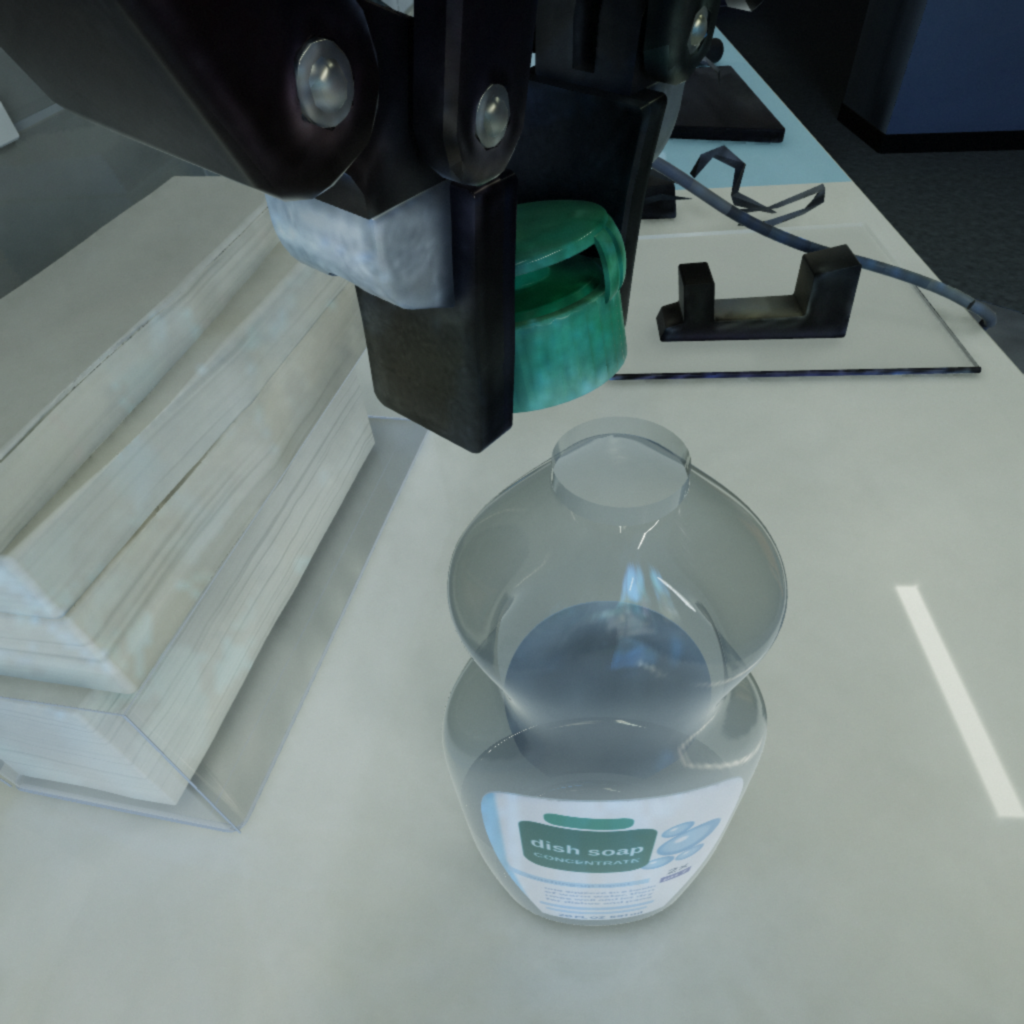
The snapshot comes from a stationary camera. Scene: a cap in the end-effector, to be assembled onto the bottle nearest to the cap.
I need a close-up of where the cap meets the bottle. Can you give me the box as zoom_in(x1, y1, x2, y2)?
zoom_in(280, 270, 750, 740)
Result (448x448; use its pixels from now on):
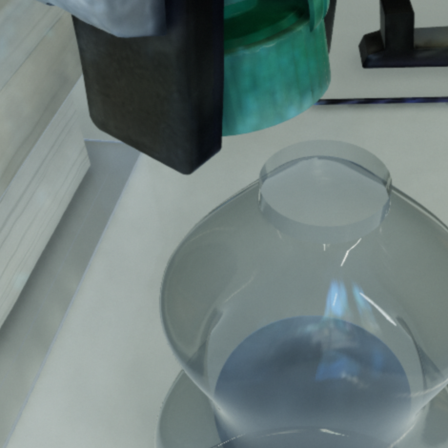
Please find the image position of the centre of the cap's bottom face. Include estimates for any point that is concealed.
[242, 90]
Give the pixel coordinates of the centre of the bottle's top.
[323, 197]
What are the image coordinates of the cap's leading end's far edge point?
[248, 54]
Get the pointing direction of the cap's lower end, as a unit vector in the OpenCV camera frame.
[0.21, 0.77, 0.61]
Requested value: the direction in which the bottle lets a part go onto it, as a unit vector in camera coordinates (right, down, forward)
[0.07, 0.70, 0.71]
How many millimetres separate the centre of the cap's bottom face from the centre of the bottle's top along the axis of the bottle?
19 mm
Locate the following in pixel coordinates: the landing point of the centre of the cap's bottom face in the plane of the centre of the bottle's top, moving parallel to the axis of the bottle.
[246, 176]
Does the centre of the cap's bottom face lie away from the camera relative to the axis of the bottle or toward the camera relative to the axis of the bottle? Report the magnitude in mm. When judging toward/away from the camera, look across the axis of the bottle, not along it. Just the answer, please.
away, 6 mm
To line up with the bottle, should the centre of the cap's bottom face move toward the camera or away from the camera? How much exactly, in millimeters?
toward, 6 mm
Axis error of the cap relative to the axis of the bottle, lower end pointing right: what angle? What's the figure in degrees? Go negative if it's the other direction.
+9
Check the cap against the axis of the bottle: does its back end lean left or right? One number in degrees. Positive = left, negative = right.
+9
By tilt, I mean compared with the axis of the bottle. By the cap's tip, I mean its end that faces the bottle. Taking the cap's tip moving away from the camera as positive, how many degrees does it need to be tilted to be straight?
6°
